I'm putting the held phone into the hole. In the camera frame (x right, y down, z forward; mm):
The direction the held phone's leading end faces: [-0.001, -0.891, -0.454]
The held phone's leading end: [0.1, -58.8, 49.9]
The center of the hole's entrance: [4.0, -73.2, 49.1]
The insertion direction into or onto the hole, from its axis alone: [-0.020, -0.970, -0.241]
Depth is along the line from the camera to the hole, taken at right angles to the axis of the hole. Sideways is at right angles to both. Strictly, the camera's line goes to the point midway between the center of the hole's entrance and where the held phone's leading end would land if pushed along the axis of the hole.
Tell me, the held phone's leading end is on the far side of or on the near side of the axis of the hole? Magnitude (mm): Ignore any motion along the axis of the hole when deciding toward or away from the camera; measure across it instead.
Near side, 2.9 mm
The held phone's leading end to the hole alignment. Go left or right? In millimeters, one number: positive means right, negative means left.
4.1
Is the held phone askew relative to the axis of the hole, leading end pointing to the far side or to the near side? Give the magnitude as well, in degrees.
Near side, 13.0 degrees
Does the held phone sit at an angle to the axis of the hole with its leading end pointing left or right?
Right
